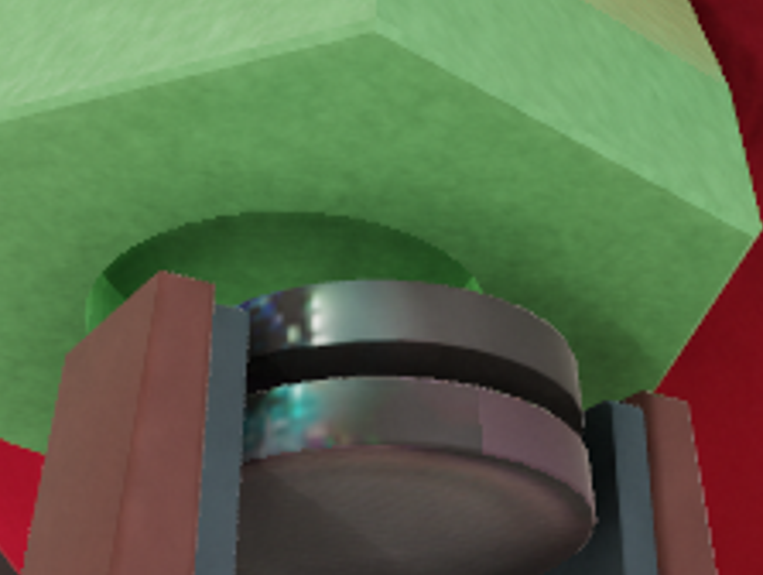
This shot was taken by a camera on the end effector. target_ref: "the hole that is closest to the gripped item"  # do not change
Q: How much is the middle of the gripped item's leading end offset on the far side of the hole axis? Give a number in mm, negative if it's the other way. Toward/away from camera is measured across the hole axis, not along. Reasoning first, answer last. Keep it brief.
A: Leading end at [371, 375], hole at [286, 325]
Gap along the axis ≈ 8.1 mm
Pushed straight in, it lands at [368, 289]
Its miss has a component of 36.3 px towards the camera
Scale that way ≈ 6.08 px/mm
Offset = 36.3 / 6.08 = 6.0 mm
Final answer: -6.0

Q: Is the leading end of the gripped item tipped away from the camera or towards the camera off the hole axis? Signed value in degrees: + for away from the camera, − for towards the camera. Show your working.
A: If it were straight, the gripped item would be seen about 62° from end-on
It's seen about 65° from end-on
Its tail end leans 65 - 62 = 3° away from the camera, so its leading end points towards the camera
Final answer: -3
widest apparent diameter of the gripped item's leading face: 408 px
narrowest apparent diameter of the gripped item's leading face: 180 px
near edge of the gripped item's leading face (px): [374, 276]
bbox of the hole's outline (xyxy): [84, 211, 487, 421]
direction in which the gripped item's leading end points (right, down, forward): [0.02, -0.76, 0.65]
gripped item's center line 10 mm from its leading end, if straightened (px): [375, 493]
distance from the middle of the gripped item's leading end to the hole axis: 9.3 mm
